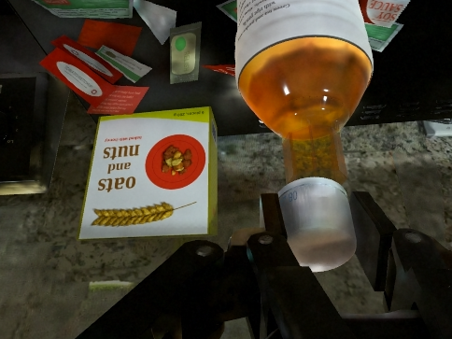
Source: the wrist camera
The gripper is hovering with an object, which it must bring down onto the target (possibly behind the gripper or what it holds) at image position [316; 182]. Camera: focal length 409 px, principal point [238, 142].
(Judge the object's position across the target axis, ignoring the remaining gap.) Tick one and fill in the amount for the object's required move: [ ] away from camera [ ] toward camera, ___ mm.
Toward camera, 3 mm

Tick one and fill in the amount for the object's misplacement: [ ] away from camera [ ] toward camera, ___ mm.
Away from camera, 3 mm

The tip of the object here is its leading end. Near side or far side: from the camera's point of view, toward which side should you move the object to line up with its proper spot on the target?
Near side

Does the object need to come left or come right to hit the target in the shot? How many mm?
Right, 4 mm

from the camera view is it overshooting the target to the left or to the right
to the left

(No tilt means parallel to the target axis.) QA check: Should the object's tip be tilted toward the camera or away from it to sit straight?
The tip should be tilted 19° toward the camera.

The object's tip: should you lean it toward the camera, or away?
toward

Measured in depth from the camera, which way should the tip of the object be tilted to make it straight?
Toward the camera
